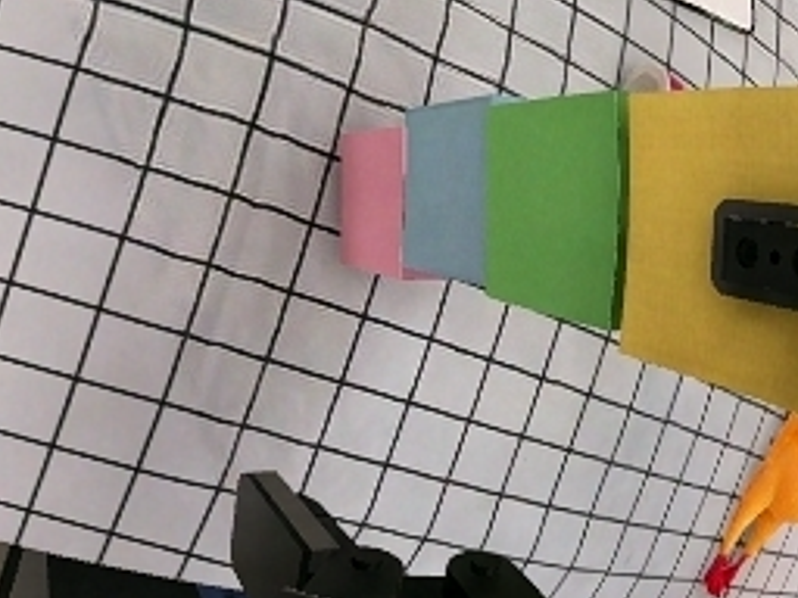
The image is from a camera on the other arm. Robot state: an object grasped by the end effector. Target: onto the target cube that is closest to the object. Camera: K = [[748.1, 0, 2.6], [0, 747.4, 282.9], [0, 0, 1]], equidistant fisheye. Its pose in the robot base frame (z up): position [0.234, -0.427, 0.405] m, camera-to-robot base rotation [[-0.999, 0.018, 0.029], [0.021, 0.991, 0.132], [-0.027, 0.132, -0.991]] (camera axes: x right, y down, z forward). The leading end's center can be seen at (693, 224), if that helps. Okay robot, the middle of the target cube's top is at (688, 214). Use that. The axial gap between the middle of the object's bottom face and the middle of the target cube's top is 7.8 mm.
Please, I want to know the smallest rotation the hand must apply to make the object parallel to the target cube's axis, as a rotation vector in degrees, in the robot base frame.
[1, 5, 0]
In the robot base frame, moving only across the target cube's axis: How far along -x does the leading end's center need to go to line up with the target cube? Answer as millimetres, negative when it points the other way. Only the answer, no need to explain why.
7
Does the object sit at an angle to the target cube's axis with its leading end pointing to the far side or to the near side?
near side
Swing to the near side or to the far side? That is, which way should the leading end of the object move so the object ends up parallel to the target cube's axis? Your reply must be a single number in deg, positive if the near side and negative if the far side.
-5
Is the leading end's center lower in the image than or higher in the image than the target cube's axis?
lower
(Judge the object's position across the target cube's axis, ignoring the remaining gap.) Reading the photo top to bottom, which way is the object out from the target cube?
Toward the bottom
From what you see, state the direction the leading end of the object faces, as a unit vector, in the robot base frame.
[0.08, -0.02, -1.00]
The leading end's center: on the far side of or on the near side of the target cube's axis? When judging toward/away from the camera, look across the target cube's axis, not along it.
near side
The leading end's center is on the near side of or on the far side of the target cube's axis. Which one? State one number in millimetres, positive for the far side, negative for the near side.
-7
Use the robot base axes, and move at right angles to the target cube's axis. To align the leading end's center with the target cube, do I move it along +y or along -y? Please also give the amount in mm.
-y, 3 mm
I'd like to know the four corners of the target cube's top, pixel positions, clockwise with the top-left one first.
(615, 87), (746, 111), (739, 322), (608, 333)
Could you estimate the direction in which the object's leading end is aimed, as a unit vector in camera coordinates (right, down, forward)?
[-0.06, -0.15, 0.99]
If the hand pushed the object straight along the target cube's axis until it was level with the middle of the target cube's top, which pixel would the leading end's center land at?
(675, 223)
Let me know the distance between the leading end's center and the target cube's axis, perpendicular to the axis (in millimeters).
8 mm
